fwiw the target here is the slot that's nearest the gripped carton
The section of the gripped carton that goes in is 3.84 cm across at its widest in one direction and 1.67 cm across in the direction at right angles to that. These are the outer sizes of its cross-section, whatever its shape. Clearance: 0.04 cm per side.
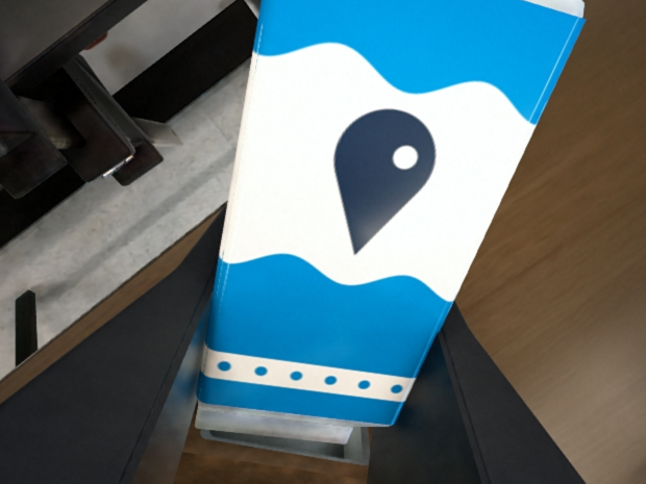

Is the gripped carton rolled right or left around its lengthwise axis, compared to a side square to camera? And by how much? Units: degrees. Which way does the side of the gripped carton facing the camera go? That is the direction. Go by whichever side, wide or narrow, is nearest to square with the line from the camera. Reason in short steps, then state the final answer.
Across its leading end, its midline runs from [195, 426] to [345, 441]
Square to the camera, that would run from [200, 412] to [345, 455]
So it's rolled about 13° right
Final answer: 13° right
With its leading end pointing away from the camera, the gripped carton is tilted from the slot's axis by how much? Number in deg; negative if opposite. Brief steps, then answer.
If it were straight, the gripped carton would be seen about 39° from end-on
It's seen about 40° from end-on
Its tail end leans 40 - 39 = 1° away from the camera, so its leading end points towards the camera
Final answer: -1
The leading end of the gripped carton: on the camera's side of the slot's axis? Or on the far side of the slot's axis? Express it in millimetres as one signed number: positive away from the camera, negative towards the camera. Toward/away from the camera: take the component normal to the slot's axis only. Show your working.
Leading end at [272, 434], slot at [289, 420]
Gap along the axis ≈ 1.6 mm
Pushed straight in, it lands at [271, 438]
Its miss has a component of 23.2 px towards the camera
Scale that way ≈ 3.23 px/mm
Offset = 23.2 / 3.23 = 7.2 mm
Final answer: -7.2
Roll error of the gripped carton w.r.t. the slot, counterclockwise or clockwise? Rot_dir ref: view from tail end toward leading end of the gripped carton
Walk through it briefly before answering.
Across its leading end, its midline runs from [195, 426] to [345, 441]
Matched to the slot, that would run from [196, 422] to [345, 445]
So it's rolled about 4° counterclockwise
Final answer: counterclockwise
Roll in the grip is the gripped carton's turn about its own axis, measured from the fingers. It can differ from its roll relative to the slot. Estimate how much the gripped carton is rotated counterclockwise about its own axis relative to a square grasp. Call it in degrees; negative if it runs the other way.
5
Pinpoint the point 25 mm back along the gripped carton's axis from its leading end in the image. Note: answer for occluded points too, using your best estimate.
[294, 359]
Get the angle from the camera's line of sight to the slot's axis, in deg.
41
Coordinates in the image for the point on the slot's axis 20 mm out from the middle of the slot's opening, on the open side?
[308, 365]
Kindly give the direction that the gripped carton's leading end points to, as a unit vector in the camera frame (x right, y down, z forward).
[-0.24, 0.85, 0.47]
